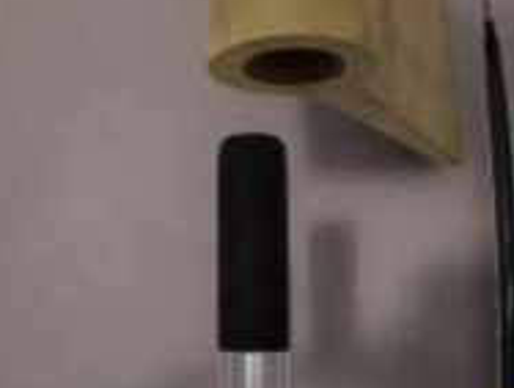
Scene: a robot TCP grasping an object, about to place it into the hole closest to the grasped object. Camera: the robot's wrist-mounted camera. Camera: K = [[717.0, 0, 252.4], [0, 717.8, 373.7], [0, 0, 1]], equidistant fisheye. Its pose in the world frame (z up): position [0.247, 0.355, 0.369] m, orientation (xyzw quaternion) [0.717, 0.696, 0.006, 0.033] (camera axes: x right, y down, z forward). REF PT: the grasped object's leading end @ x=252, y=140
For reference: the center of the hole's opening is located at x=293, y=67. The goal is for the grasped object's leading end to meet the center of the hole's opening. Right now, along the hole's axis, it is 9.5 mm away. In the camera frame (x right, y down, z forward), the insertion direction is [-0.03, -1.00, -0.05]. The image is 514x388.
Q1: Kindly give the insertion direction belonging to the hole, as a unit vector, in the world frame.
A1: [-1.00, 0.00, 0.00]
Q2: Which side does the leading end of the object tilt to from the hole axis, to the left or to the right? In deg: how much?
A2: right, 1°
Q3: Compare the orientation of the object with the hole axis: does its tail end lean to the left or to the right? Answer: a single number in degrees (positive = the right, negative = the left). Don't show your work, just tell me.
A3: -1
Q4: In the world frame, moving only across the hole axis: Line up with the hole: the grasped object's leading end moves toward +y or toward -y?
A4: +y
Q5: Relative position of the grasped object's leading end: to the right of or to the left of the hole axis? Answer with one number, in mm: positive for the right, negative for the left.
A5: -6.0
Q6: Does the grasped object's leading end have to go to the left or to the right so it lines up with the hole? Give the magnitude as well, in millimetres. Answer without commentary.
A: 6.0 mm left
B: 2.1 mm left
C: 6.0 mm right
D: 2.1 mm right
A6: C
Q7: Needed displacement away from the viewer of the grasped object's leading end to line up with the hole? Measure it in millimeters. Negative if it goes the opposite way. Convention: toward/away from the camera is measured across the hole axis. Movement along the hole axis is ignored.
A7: -2.3
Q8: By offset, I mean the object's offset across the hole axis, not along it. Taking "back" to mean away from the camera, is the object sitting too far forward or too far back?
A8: too far back
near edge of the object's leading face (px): x=250, y=131
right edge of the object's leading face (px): x=286, y=140
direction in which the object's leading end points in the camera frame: [-0.01, -1.00, -0.06]
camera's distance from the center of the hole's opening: 9.9 cm
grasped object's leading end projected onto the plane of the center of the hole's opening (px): x=250, y=75
